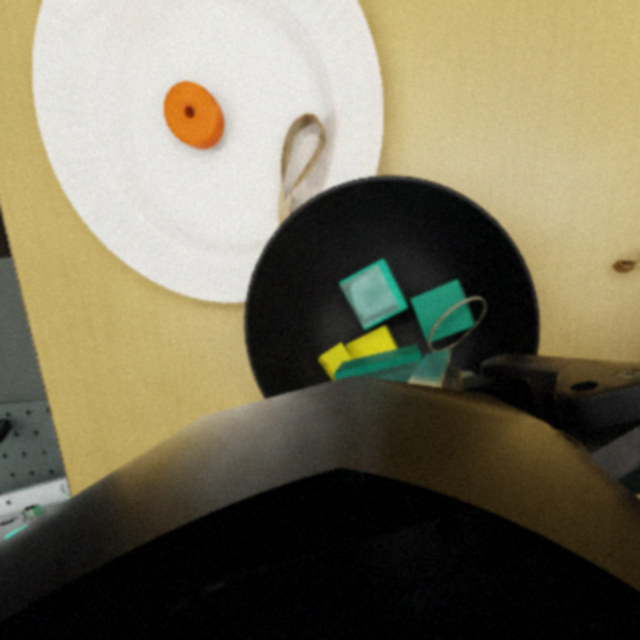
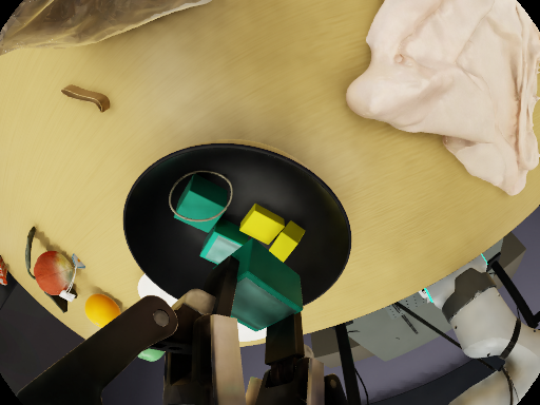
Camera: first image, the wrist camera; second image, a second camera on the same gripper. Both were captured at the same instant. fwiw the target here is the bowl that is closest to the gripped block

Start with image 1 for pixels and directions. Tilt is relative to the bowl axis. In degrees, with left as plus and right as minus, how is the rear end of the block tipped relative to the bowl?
-6°
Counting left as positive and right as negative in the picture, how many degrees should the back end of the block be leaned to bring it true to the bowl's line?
6°
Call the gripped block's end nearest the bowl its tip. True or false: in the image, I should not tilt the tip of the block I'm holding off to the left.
True
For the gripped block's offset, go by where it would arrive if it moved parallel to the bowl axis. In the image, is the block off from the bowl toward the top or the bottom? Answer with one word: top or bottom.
bottom
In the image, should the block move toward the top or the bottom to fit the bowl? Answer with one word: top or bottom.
top
